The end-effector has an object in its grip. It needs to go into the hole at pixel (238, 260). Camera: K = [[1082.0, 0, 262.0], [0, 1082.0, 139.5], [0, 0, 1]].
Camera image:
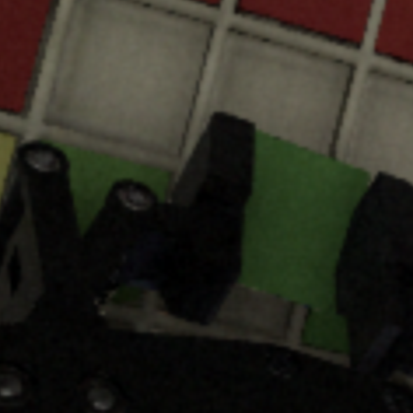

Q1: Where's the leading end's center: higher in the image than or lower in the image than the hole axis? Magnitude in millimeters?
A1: 10 mm higher
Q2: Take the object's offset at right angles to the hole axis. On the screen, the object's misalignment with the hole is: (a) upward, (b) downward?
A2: (a) upward
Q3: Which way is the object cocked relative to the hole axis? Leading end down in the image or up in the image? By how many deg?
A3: 7.0° down
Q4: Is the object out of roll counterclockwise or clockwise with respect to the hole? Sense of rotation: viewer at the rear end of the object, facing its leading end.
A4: Clockwise
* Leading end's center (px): (277, 218)
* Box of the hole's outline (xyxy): [154, 176, 320, 342]
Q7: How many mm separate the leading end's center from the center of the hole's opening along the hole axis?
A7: Can't tell exactly from this far: about 5 to 27 mm. A closer look would help.
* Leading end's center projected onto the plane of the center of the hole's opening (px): (251, 207)
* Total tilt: 7.4°
